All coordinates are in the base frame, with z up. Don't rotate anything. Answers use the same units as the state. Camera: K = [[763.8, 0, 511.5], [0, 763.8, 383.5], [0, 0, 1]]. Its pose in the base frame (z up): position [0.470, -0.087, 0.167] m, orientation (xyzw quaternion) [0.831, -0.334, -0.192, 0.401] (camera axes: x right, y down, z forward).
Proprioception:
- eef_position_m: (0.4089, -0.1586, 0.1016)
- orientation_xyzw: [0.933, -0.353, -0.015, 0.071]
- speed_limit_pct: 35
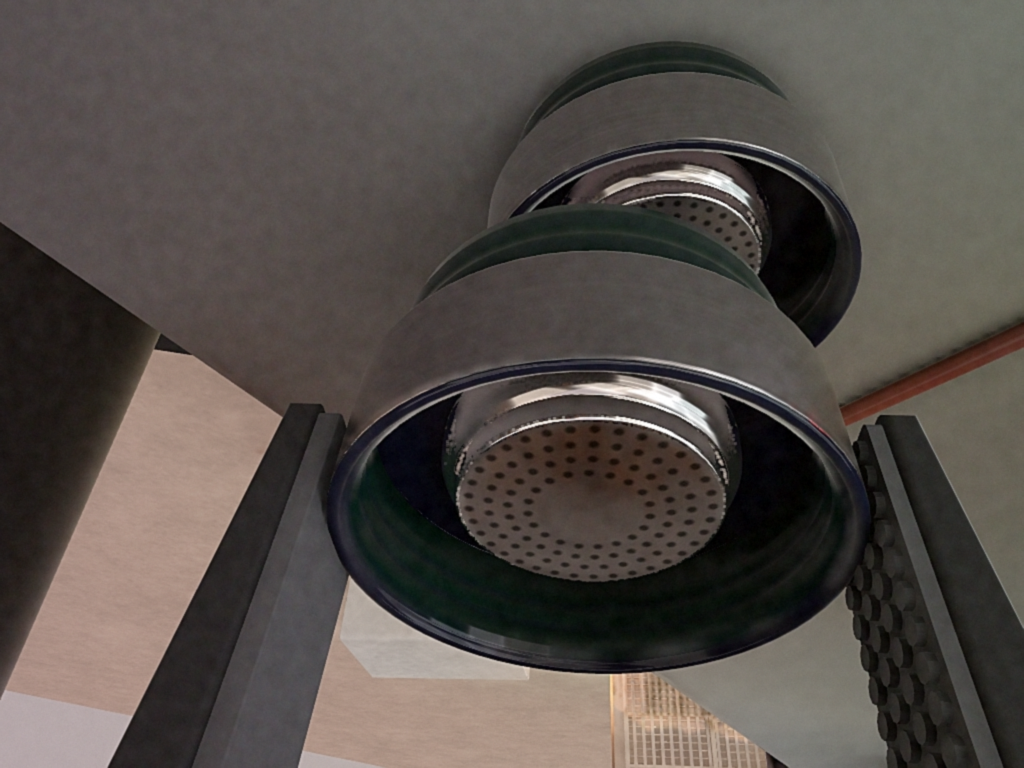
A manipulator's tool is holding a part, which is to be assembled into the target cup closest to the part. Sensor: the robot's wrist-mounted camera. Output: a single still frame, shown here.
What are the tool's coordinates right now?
(0.4089, -0.1586, 0.1016)

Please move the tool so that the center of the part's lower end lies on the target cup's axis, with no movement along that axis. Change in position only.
(0.0062, -0.0146, 0.0000)

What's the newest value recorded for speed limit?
35%
